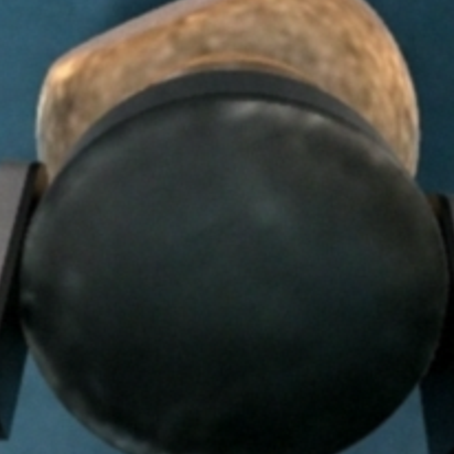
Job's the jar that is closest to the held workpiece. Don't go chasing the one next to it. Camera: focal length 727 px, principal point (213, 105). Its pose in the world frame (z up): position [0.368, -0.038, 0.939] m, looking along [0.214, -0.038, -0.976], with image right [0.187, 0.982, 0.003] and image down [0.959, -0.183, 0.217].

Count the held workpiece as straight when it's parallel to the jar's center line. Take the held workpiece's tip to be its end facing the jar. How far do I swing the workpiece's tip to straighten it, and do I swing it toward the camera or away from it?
3.2°, away from the camera

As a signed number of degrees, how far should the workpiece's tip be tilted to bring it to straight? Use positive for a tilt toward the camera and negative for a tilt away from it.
-3.2°

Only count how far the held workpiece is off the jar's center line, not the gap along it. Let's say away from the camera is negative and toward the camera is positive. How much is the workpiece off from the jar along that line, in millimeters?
-4.9 mm

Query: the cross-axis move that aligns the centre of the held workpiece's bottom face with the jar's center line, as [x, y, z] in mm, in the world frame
[-4.7, 1.5, 0.0]

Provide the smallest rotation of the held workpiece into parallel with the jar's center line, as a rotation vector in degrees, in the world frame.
[-1, -3, 0]

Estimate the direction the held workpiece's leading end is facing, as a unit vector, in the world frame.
[-0.05, 0.01, -1.00]
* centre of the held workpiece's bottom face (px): (230, 254)
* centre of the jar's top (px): (233, 207)
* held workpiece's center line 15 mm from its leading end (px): (233, 301)
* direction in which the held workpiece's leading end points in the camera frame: [0.00, -0.27, 0.96]
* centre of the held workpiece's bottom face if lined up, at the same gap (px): (234, 227)
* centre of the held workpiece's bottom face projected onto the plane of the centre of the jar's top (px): (229, 233)
